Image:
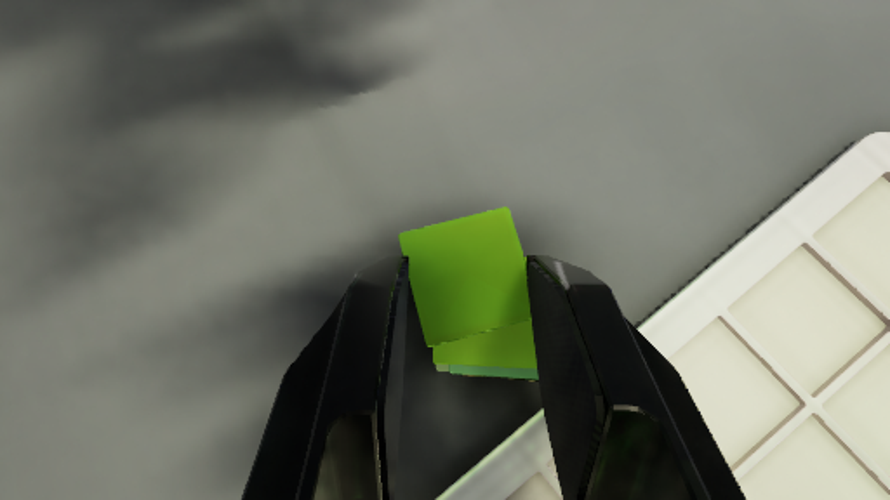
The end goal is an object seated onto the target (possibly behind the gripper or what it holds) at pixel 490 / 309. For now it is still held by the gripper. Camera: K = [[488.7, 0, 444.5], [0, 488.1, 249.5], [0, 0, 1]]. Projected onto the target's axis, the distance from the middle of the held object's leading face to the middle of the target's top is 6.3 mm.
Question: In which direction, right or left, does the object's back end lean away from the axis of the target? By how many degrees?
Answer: Unclear from this view: somewhere between 7° left and 23° right. I'd look again from closer, or from another side.

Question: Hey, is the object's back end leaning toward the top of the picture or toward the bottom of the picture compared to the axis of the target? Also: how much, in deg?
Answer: Hard to tell from this view: probably between 23° up and 8° down. A closer look or another angle would help.

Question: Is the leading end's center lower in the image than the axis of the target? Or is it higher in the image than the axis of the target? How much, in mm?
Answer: higher, 7.0 mm

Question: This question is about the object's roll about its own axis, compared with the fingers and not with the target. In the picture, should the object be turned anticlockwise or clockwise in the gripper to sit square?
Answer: clockwise

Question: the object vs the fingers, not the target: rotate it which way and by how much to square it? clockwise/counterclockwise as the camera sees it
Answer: clockwise, 17°

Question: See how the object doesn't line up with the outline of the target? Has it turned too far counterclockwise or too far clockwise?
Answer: counterclockwise
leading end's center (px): (468, 276)
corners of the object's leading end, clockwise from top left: (398, 237), (506, 209), (539, 317), (427, 348)
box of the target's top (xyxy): [431, 254, 547, 369]
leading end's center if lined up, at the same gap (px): (490, 306)
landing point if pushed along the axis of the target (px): (469, 281)
